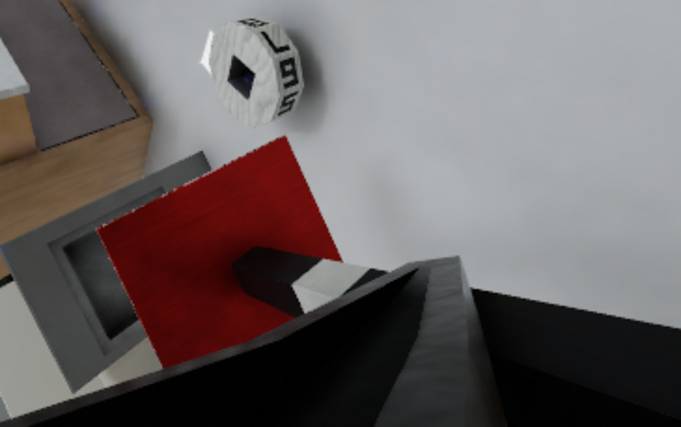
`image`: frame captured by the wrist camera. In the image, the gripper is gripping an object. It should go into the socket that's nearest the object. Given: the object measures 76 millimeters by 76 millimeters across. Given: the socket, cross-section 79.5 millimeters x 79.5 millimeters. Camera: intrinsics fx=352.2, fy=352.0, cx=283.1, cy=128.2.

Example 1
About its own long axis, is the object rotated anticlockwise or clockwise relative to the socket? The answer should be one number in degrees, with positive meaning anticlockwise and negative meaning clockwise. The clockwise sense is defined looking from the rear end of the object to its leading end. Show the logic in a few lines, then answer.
Across its leading end, its midline runs from (145, 333) to (312, 216)
Matched to the socket, that would run from (146, 334) to (311, 215)
So it's rolled about 1° clockwise
Answer: -1
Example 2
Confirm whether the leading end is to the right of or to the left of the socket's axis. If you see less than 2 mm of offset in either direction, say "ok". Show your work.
Leading end at (241, 265), socket at (136, 262)
Gap along the axis ≈ 196.2 mm
Pushed straight in, it lands at (128, 260)
Its miss has a component of 8.3 px to the left
Scale that way ≈ 1.28 px/mm
Offset = 8.3 / 1.28 = 6.5 mm
Answer: left
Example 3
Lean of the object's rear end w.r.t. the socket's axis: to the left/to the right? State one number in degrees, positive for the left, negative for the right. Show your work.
Leading end at (241, 265)
50 mm back along its center line: (317, 291)
If it were straight, that would be at (327, 269)
The difference has a component of 9.7 px to the left
At about 2.85 px/mm, that's 9.7 / 2.85 = 3.4 mm
Its rear end leans asin(3.4 / 50) = 4° that way, so its leading end points to the right
Answer: +4
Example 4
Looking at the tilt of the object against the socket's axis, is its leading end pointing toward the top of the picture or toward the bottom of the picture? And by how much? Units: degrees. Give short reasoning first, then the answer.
Leading end at (241, 265)
50 mm back along its center line: (317, 291)
If it were straight, that would be at (327, 269)
The difference has a component of 21.2 px toward the bottom of the picture
At about 4.04 px/mm, that's 21.2 / 4.04 = 5.2 mm
Its rear end leans asin(5.2 / 50) = 6° that way, so its leading end points toward the top of the picture
Answer: up, 6 deg
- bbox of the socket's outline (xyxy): [61, 196, 198, 340]
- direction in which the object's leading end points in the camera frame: [-0.50, 0.19, 0.84]
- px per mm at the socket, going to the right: 1.3
